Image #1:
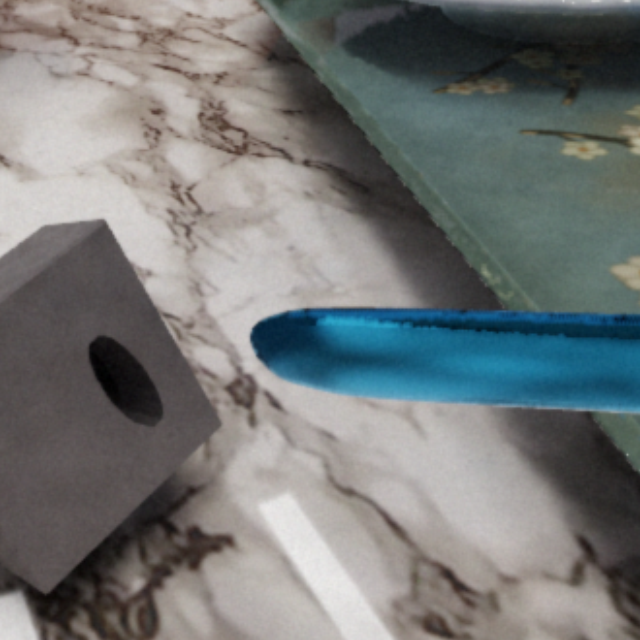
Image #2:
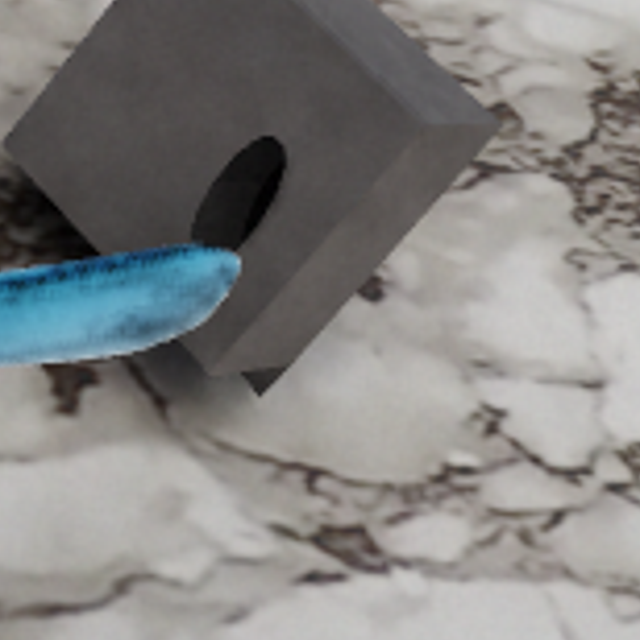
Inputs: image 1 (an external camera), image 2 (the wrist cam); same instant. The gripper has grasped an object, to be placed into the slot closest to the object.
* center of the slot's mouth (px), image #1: [126, 382]
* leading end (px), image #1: [258, 350]
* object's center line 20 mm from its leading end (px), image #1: [395, 363]
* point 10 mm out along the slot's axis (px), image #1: [172, 391]
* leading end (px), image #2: [222, 289]
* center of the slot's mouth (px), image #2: [236, 201]
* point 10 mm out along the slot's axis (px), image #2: [184, 203]
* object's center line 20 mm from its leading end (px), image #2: [106, 301]
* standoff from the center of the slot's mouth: 15.0 mm
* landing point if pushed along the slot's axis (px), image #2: [301, 282]
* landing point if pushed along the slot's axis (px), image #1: [183, 341]
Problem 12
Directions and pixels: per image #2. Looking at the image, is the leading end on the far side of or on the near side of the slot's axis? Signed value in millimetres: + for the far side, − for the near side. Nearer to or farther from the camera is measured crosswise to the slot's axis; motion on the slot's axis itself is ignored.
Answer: -6.0
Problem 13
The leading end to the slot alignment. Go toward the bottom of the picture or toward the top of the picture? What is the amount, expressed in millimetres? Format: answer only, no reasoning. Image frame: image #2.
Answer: 8.0 mm up
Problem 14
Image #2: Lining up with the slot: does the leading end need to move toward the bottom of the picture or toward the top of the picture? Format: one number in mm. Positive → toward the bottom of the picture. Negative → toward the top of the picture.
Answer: -8.0
